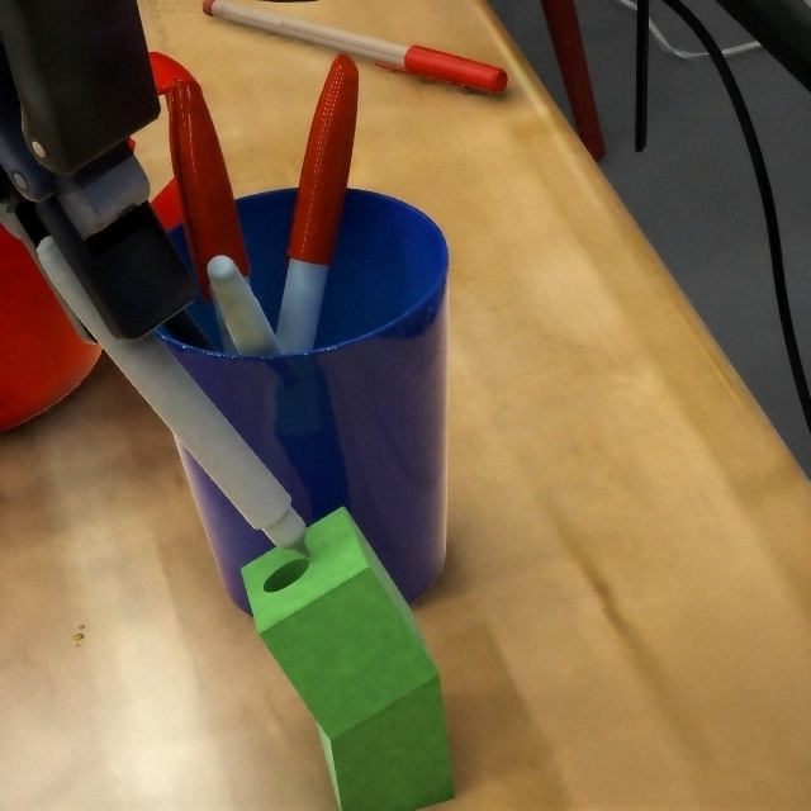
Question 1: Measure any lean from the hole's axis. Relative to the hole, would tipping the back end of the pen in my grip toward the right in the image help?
Yes
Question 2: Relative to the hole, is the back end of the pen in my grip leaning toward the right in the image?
No
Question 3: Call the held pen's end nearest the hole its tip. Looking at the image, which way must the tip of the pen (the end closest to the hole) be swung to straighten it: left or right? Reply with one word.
left
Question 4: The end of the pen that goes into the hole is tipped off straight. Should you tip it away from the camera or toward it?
toward
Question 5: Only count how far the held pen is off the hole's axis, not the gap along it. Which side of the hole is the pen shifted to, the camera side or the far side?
The far side, 1.6 mm.
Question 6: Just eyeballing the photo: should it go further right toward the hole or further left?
It should go further left.
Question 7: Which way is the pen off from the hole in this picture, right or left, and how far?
Right, 6.9 mm
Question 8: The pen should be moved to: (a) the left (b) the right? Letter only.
a
